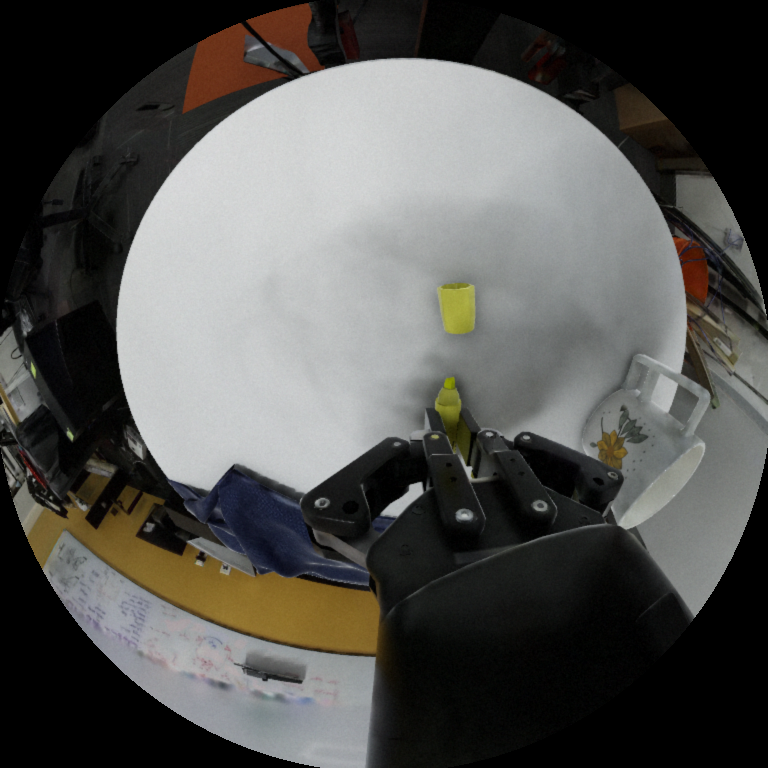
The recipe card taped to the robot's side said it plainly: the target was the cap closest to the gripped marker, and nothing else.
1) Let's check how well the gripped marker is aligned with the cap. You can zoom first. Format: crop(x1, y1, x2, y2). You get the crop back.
crop(390, 290, 530, 430)
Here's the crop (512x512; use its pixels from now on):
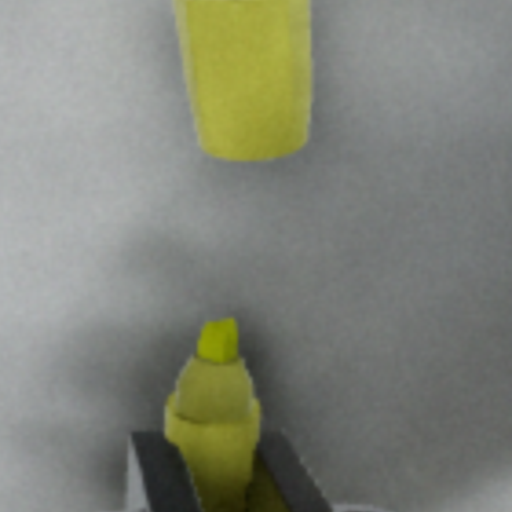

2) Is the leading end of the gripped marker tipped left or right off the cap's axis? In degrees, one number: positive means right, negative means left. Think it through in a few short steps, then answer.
Leading end at (222, 316)
30 mm back along its center line: (210, 479)
If it were straight, that would be at (230, 462)
The difference has a component of 19.5 px left
At about 5.67 px/mm, that's 19.5 / 5.67 = 3.4 mm
Its back end leans asin(3.4 / 30) = 7° that way, so its leading end points right
Answer: 7

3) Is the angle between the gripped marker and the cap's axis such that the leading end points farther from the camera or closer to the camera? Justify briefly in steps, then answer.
Leading end at (222, 316)
30 mm back along its center line: (210, 479)
If it were straight, that would be at (230, 462)
The difference has a component of 18.3 px closer to the camera
At about 3.61 px/mm, that's 18.3 / 3.61 = 5.1 mm
Its back end leans asin(5.1 / 30) = 10° that way, so its leading end points farther from the camera
Answer: Farther

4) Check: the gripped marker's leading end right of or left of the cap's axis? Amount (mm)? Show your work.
Leading end at (222, 316), cap at (253, 141)
Gap along the axis ≈ 29.1 mm
Pushed straight in, it lands at (208, 145)
Its miss has a component of 44.6 px left
Scale that way ≈ 6.74 px/mm
Offset = 44.6 / 6.74 = 6.6 mm
Answer: Left, 6.6 mm

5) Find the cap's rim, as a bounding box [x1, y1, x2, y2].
[203, 124, 302, 159]

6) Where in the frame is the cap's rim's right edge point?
(302, 138)

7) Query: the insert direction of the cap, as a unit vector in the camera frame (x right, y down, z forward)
[-0.18, -0.85, -0.50]

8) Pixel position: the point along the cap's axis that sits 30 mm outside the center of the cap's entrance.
(263, 317)

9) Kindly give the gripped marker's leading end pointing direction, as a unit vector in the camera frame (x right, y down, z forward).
[-0.03, -0.92, -0.38]

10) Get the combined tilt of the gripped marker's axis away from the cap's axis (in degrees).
12°
